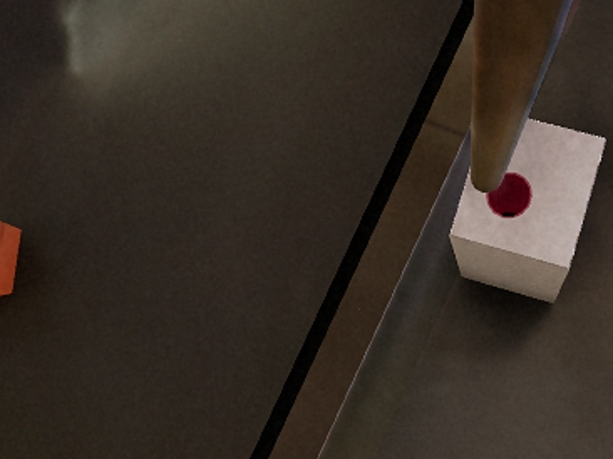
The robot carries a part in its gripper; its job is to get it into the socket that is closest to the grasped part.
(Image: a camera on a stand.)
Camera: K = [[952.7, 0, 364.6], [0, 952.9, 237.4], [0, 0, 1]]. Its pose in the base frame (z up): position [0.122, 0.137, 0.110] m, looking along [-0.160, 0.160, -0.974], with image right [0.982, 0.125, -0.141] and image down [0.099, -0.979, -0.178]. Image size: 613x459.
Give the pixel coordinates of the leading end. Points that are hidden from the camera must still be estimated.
(486, 178)
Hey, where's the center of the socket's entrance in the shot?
(509, 195)
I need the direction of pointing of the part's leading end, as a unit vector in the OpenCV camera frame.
[0.08, 0.18, 0.98]
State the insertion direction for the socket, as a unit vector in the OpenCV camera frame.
[0.14, 0.18, 0.97]
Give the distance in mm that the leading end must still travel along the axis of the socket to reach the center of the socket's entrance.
Unclear from nearly end-on: probably 16 to 31 mm. A side view would settle it.
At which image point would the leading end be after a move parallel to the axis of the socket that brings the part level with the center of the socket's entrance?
(489, 217)
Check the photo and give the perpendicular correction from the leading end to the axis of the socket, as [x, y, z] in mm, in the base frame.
[2.5, 3.5, 0.0]
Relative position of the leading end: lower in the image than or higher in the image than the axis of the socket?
Lower
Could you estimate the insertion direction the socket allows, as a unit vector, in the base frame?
[0.00, 0.00, -1.00]
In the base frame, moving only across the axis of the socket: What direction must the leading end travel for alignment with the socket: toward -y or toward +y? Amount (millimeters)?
+y, 4 mm
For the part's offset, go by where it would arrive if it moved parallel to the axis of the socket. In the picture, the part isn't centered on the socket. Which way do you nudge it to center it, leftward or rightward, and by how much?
Rightward, 3 mm
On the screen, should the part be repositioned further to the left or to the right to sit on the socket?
It should be repositioned further to the right.
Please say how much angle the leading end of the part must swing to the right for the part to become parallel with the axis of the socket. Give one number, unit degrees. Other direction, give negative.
3.7
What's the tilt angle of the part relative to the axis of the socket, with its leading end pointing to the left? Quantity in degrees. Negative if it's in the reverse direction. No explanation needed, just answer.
3.7
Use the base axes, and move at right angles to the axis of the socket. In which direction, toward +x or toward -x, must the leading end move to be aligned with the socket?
+x
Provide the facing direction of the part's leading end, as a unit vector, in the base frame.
[-0.06, -0.01, -1.00]
